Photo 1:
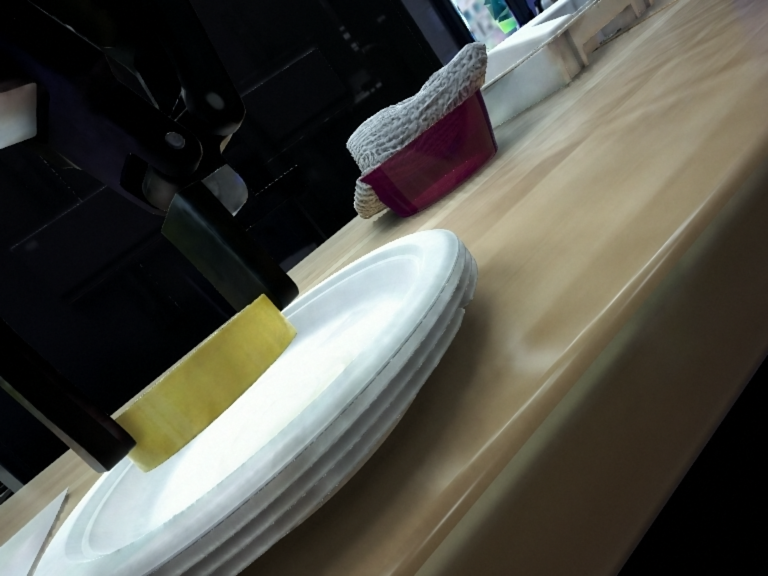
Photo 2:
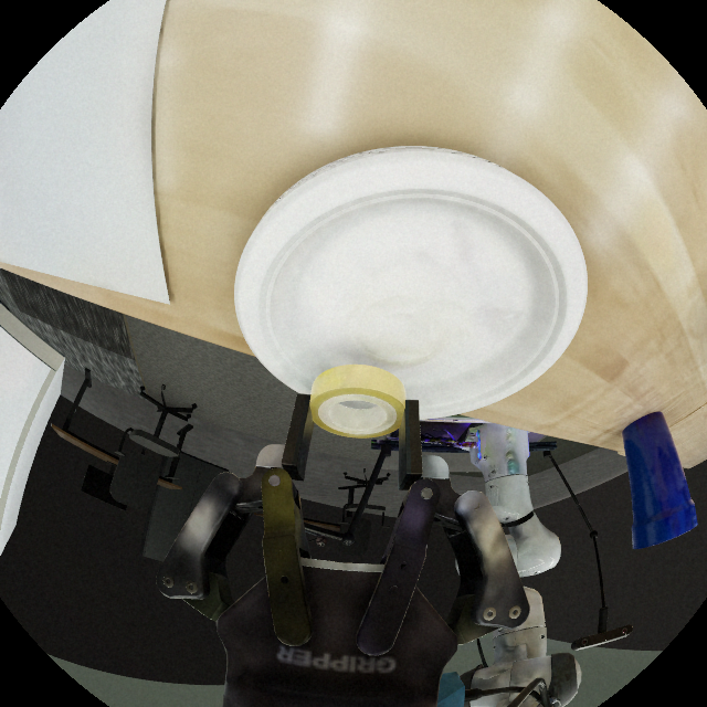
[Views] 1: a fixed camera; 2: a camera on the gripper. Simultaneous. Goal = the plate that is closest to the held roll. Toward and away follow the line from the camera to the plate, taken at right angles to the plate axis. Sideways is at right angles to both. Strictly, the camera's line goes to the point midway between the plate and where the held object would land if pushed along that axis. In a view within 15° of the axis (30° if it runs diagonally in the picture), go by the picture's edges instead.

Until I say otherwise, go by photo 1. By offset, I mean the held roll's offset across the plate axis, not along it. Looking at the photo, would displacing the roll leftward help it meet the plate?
No
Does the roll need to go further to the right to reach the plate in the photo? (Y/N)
Y
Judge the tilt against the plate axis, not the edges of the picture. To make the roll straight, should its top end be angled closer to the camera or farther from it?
It should be angled closer to the camera.
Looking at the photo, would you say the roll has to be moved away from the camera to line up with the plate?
Yes
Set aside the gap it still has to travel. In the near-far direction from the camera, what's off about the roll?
It's too near the camera.
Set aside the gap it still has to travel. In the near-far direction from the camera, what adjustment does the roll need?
Move it farther from the camera.
